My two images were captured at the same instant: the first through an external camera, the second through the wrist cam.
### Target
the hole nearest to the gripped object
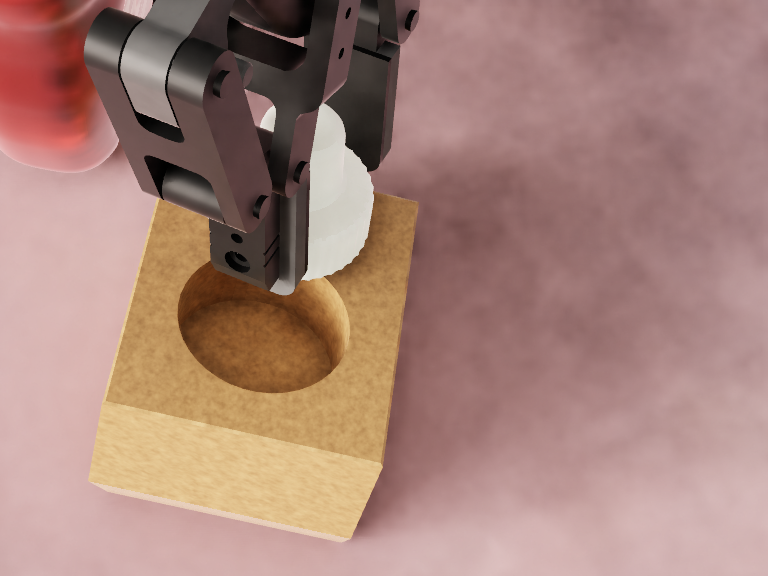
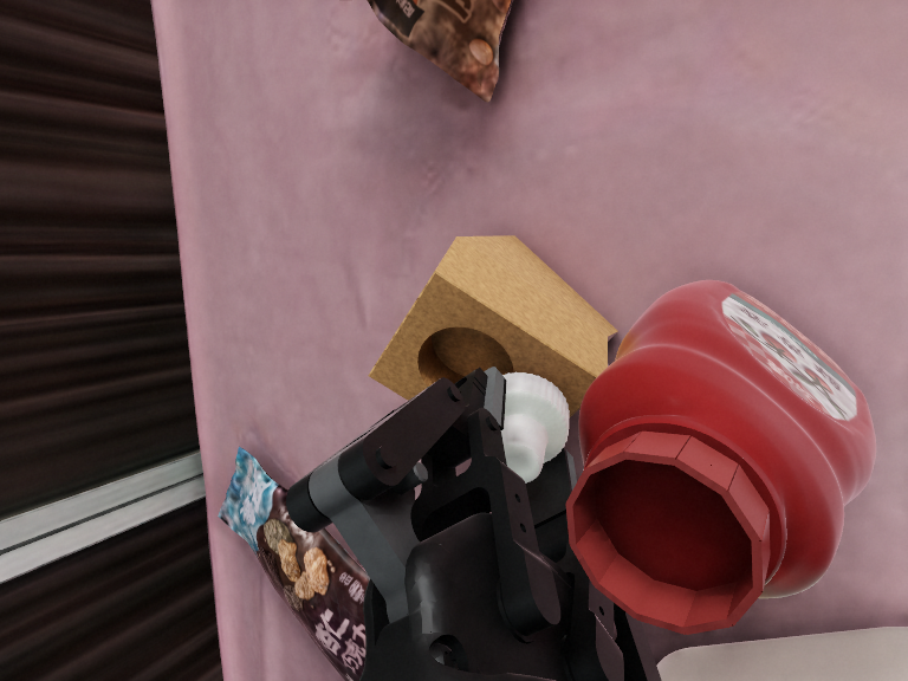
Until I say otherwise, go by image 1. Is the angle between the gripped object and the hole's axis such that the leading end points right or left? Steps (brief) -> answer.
Leading end at (288, 220)
10 mm back along its center line: (293, 193)
If it were straight, that would be at (296, 194)
The difference has a component of 3.4 px left
At about 4.15 px/mm, that's 3.4 / 4.15 = 0.8 mm
Its tail end leans asin(0.8 / 10) = 5° that way, so its leading end points right
Answer: right
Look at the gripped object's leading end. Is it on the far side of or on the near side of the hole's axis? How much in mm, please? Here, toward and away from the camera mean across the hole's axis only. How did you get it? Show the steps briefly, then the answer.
Image 1: leading end at (288, 220), hole at (264, 319)
Image 2: leading end at (521, 410), hole at (464, 369)
Let g be the gap along the axis, d the offset away from image 1's camera, and s the offset to the right in image 1
s ≈ -1.2 mm
In image 1 it looks 25.0 mm out along the axis: 0.6 g + 0.8 d = 25.0
In image 2 it looks 28.4 mm across the axis (right is positive): 0.95 d - 0.31 s = 28.4
Solving: g = 2.3 mm, d = 29.5 mm
Answer: far side, 29.5 mm
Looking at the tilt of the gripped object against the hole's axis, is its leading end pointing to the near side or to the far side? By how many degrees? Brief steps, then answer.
If it were straight, the gripped object would be seen about 40° from end-on
It's seen about 41° from end-on
Its tail end leans 41 - 40 = 1° to the far side, so its leading end points to the near side
Answer: near side, 1°
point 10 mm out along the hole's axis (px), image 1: (271, 294)
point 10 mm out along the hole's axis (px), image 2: (459, 383)
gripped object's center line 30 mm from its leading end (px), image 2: (515, 459)
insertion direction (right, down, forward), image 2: [0.24, -0.53, 0.81]
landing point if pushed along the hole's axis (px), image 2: (521, 407)
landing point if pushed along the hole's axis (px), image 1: (286, 226)
